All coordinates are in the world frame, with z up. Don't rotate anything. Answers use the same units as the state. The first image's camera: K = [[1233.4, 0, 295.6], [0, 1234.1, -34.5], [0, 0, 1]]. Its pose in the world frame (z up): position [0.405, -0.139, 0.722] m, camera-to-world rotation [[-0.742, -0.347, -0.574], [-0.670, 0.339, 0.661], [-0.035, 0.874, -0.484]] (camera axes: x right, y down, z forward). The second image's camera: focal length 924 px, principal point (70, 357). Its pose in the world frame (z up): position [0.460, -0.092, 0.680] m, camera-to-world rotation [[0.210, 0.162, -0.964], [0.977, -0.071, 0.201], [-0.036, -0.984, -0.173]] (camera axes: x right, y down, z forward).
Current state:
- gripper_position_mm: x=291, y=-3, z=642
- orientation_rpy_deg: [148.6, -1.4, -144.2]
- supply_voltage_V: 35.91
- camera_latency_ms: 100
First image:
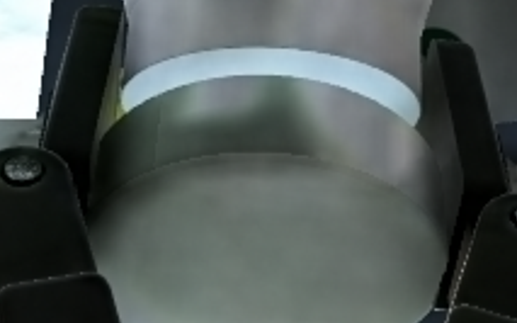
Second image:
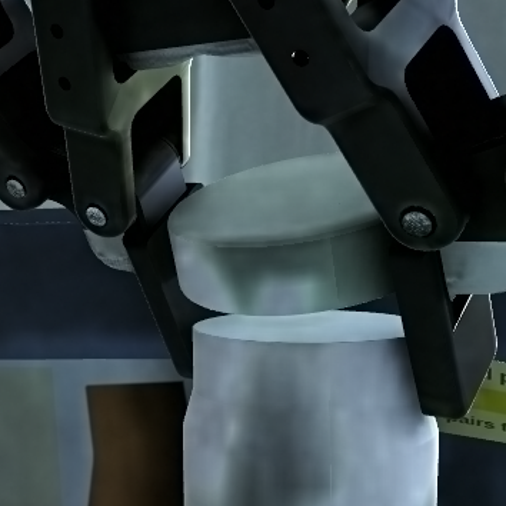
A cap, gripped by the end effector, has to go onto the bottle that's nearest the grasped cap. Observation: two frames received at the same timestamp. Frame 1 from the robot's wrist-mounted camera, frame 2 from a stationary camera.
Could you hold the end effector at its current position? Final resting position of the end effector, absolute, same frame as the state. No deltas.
x=291, y=-3, z=642
